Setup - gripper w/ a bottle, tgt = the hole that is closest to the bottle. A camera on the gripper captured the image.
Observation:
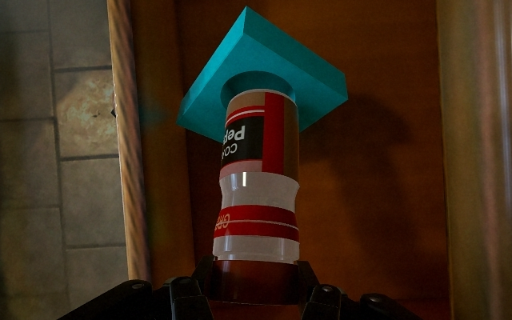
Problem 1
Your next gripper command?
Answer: Tilt the bottle's back end 7 deg closer to the camera, pivoting on its leading end. Move the bottle 4.3 mm left. Then push it straight in.

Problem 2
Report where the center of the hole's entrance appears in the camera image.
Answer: [257, 100]

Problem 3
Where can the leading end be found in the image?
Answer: [262, 108]

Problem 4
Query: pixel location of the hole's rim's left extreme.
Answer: [220, 97]

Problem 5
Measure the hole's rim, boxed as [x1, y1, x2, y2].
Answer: [220, 70, 295, 123]

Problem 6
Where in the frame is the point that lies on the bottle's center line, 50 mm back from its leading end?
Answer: [259, 170]

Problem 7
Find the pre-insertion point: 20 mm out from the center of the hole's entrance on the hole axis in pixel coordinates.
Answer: [256, 120]

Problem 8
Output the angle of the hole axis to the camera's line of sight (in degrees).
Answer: 47 deg

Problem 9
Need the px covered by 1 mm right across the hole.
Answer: 1.3

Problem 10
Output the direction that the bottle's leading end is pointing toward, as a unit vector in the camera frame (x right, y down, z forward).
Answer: [0.05, -0.91, 0.41]

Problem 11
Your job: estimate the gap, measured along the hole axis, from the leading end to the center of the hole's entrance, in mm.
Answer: 8.2 mm

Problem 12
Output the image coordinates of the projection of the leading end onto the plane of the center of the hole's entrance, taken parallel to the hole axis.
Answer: [263, 100]

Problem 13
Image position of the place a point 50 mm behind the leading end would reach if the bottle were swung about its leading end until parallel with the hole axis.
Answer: [259, 166]

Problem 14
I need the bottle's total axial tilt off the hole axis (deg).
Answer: 7 deg
